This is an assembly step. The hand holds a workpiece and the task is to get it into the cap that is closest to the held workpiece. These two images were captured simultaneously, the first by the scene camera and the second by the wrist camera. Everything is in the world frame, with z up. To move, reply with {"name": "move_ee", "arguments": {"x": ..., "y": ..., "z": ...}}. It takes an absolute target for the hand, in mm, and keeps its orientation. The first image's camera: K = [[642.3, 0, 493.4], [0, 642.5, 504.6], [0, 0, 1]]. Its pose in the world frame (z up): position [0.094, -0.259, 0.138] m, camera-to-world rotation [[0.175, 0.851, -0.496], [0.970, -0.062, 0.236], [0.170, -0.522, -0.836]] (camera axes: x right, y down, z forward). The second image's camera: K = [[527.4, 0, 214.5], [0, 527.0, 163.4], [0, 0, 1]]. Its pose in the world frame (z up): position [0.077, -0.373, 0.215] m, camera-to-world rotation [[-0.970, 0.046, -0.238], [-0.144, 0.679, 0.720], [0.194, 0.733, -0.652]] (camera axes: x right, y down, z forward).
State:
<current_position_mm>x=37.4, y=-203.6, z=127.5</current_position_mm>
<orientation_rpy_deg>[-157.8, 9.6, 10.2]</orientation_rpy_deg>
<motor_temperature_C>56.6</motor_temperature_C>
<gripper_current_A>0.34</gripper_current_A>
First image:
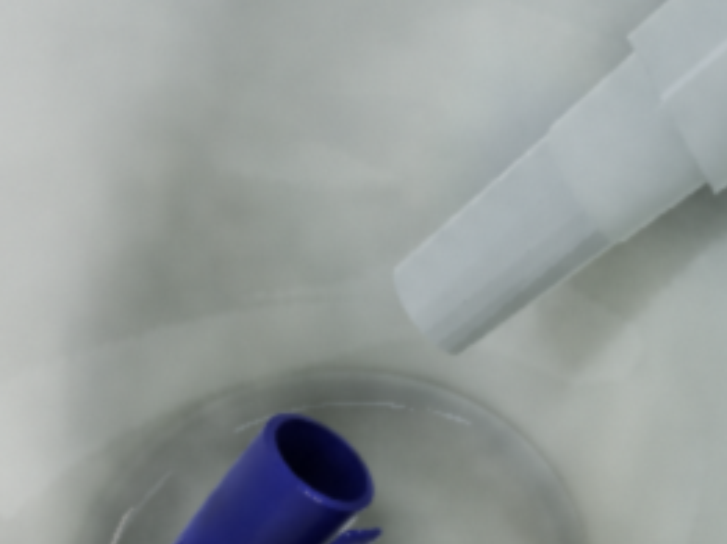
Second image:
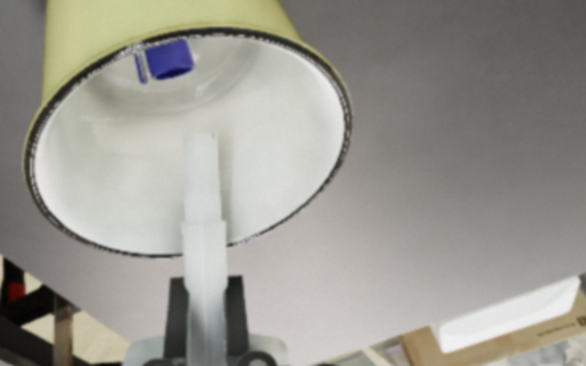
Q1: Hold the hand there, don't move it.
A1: {"name": "move_ee", "arguments": {"x": 37.4, "y": -203.6, "z": 127.5}}
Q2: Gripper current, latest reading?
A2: 0.34 A
